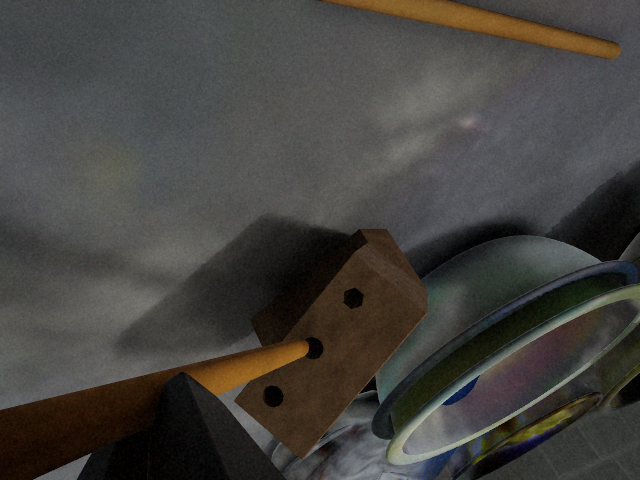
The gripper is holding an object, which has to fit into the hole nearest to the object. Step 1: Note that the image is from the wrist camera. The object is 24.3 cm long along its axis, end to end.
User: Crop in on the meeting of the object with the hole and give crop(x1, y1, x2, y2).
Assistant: crop(270, 300, 370, 400)
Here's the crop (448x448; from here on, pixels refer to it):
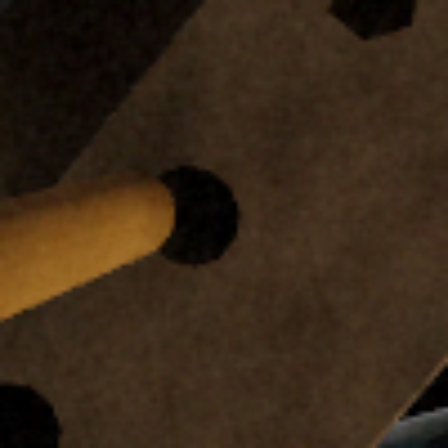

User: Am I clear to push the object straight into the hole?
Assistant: No. Swing the object's tail end 10° down in the image, pivoting on its leading end. Shift the object 3 mm right and 1 mm down in the image. Then guide it straight in.
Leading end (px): [137, 211]
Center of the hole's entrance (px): [189, 216]
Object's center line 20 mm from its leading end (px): [84, 229]
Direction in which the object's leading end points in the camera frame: [0.16, 0.11, 0.98]
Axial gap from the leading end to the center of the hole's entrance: 3 mm
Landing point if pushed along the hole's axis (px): [146, 201]
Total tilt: 10°
